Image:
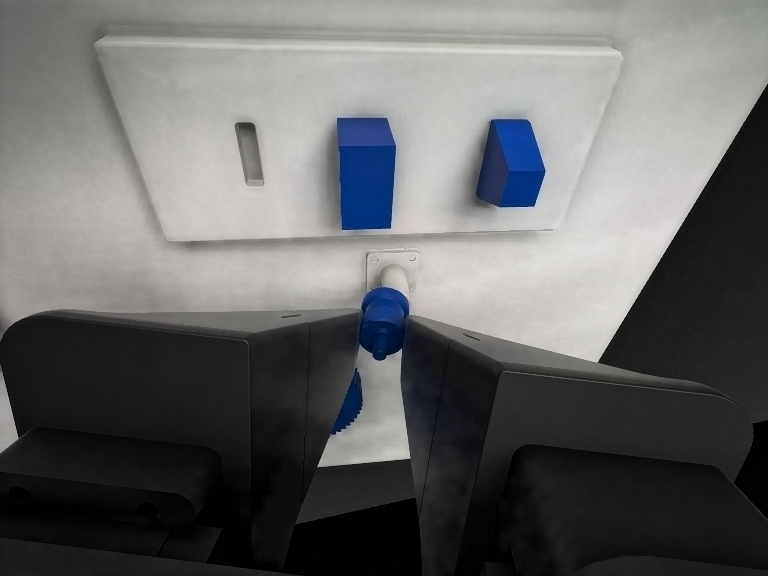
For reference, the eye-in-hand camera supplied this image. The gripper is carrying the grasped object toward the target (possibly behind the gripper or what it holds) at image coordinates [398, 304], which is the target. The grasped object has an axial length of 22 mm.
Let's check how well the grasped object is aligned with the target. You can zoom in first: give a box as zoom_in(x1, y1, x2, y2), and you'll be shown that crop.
zoom_in(300, 250, 440, 390)
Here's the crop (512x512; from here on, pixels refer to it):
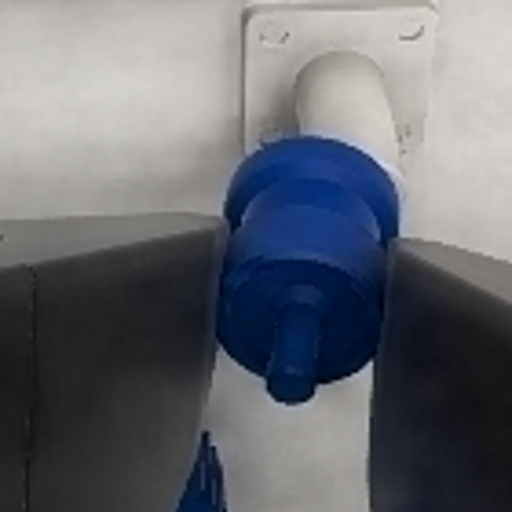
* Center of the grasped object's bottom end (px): (313, 205)
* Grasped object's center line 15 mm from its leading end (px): (298, 326)
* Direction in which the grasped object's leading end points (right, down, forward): [0.08, -0.56, 0.83]
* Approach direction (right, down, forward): [-0.11, -0.67, 0.74]
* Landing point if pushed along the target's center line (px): (306, 163)
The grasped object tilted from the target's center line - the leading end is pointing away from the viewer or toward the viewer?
Away
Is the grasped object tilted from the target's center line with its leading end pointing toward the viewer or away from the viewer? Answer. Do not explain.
Away
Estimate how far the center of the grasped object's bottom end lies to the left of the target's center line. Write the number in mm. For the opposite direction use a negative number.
4.0
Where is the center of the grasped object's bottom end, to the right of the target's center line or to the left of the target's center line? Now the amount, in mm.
4.0 mm left
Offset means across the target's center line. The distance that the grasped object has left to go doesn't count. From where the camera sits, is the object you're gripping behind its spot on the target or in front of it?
In front
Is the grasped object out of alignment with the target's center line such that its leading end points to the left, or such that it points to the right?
Right
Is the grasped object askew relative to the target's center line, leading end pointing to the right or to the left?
Right
